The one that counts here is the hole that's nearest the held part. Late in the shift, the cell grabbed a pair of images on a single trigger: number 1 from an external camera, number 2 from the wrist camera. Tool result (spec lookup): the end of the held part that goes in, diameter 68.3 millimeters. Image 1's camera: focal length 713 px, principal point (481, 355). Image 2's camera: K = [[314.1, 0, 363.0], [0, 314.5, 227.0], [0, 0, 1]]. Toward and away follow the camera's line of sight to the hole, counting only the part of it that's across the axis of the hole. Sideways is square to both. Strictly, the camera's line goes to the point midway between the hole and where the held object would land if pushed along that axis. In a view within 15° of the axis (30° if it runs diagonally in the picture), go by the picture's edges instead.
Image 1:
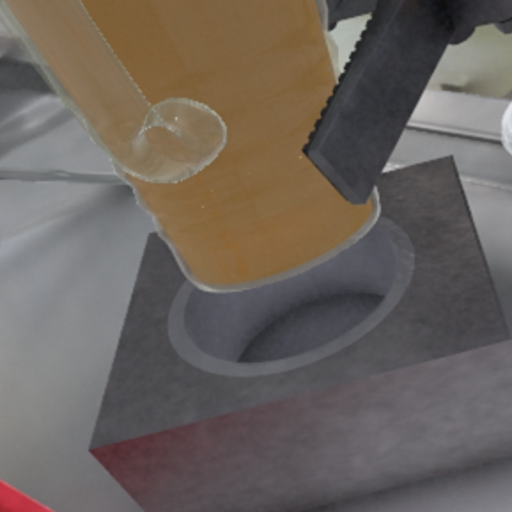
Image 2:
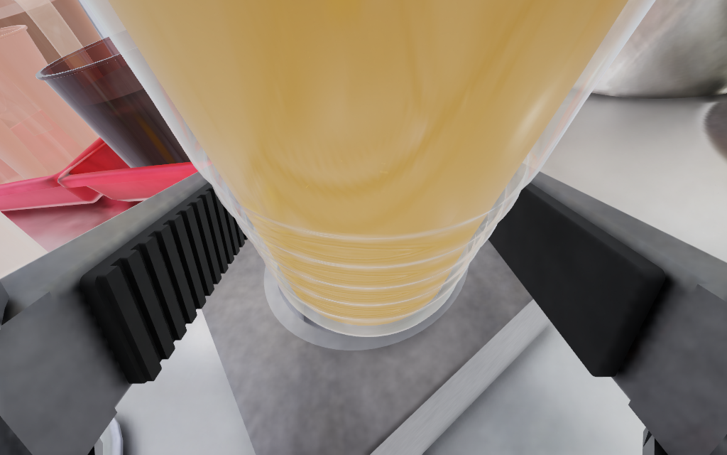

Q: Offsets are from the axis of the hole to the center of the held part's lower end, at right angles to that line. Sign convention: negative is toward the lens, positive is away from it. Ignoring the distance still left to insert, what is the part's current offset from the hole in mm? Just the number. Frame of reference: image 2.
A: -8.6
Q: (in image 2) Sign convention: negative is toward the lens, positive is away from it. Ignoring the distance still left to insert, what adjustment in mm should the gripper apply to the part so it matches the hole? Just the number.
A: 8.6
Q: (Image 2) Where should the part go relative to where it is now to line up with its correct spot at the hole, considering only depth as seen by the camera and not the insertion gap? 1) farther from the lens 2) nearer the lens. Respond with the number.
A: 1
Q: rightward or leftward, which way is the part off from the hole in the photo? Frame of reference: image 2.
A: rightward
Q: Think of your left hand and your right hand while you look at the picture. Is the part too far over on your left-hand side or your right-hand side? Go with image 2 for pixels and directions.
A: It's too far over on the right-hand side.
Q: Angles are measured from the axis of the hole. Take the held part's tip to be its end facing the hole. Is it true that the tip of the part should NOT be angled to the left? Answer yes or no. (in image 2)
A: yes
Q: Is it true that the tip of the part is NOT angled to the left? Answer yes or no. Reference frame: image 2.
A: no
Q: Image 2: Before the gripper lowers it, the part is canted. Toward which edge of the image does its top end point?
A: Right
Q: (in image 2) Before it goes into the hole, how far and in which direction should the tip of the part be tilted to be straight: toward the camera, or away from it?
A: 9° toward the camera
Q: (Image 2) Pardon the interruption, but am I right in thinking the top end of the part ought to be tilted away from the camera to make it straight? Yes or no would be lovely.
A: Yes
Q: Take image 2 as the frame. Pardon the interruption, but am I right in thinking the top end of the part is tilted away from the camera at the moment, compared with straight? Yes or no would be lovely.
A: No
